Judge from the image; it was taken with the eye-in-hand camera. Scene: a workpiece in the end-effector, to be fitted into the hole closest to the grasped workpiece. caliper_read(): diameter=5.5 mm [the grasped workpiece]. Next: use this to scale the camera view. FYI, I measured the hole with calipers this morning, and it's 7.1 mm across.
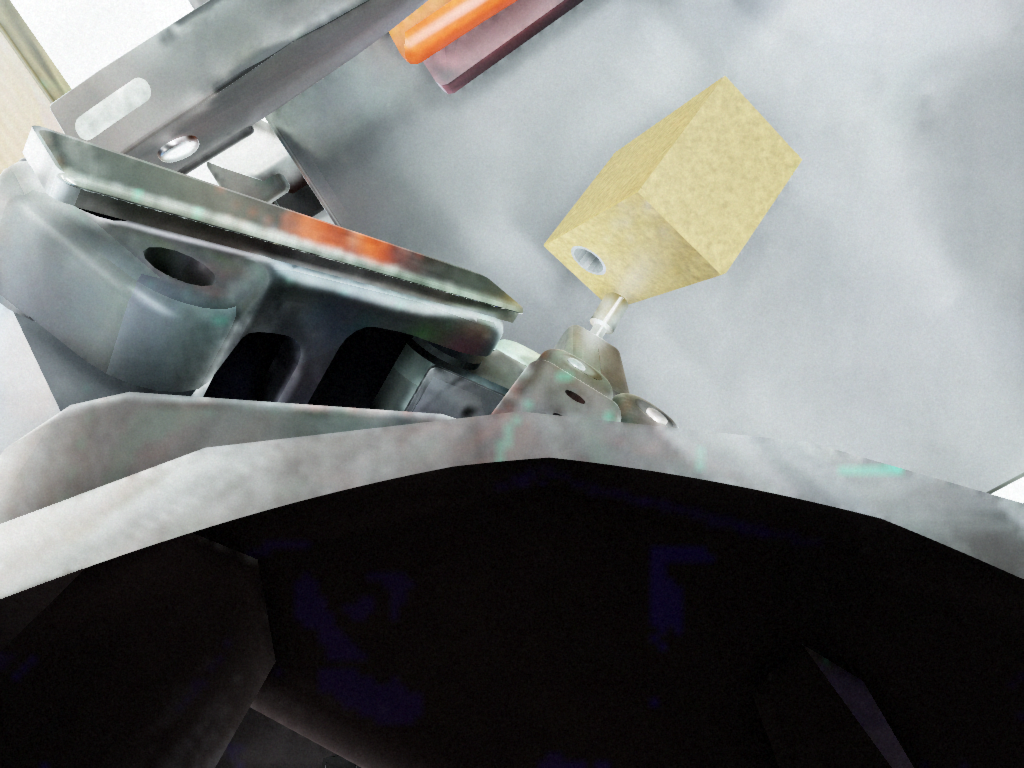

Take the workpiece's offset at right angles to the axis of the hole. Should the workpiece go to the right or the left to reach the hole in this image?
The left
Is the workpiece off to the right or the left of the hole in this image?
The right
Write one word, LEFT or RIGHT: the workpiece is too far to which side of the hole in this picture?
RIGHT
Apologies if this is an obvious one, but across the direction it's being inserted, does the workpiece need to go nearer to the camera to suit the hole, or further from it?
nearer
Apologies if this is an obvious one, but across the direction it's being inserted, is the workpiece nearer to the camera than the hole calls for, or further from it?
further
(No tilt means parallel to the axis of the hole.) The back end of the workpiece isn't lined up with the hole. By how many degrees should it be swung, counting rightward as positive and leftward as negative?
-4°
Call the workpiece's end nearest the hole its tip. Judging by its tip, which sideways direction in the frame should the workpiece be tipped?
Right
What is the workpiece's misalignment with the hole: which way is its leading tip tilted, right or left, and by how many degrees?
Left, 4 degrees
